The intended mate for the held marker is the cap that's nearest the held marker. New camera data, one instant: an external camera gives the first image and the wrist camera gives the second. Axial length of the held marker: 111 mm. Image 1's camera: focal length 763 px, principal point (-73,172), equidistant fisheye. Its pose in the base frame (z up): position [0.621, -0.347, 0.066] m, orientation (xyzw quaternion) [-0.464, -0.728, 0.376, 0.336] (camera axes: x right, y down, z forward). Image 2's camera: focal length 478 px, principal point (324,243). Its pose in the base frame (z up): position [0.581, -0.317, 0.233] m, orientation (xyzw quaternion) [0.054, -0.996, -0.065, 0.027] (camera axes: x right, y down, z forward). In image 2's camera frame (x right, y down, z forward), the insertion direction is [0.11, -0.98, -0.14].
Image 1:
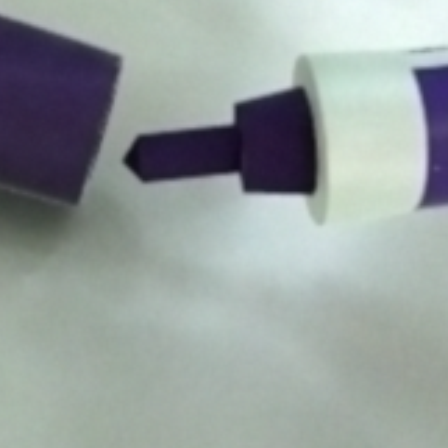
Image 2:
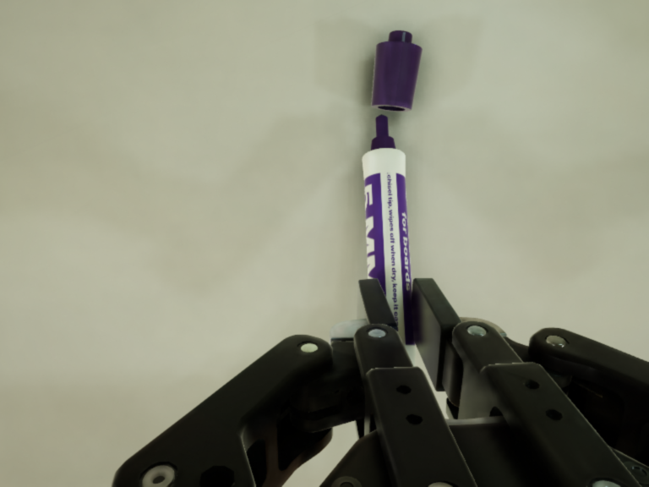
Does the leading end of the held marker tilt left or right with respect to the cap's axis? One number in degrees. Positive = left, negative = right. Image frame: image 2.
9
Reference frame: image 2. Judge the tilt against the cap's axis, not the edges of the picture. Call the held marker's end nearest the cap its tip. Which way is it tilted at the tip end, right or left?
left
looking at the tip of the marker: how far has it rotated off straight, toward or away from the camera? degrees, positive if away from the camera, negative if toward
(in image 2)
+22°
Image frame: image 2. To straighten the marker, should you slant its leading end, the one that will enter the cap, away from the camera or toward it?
toward
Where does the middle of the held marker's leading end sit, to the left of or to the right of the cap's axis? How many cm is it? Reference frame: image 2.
left, 0.4 cm
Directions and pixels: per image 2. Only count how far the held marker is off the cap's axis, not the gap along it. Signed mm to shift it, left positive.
-4 mm
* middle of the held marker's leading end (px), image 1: (120,161)
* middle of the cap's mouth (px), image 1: (103,132)
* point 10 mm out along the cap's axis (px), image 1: (194,161)
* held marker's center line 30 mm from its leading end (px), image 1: (409,129)
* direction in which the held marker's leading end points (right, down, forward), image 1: [-0.94, 0.10, 0.32]
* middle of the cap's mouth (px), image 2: (391,108)
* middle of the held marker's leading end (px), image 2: (381,114)
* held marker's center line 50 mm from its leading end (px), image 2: (387,231)
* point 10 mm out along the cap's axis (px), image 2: (388,133)
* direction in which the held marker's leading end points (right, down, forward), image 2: [-0.01, -0.97, 0.25]
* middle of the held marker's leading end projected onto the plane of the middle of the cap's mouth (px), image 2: (382,107)
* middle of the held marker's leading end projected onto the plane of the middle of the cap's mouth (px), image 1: (96,153)
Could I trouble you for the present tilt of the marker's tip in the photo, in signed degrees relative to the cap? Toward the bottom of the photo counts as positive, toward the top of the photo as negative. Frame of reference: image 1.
+23°
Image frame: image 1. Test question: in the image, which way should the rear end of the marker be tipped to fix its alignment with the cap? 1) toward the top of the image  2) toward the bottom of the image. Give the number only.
2
